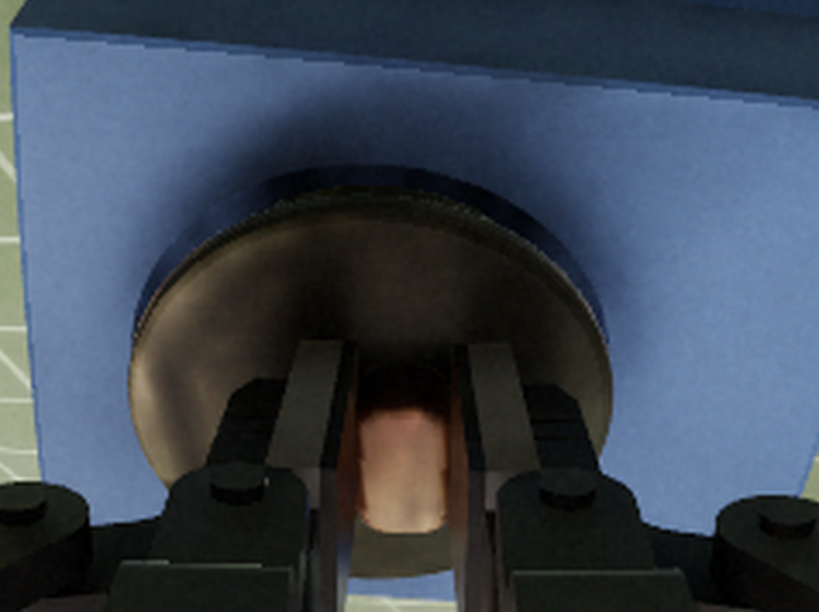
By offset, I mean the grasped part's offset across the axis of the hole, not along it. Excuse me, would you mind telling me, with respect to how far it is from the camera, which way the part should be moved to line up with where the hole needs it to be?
Farther from the camera

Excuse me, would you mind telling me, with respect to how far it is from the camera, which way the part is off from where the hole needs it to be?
Too near the camera
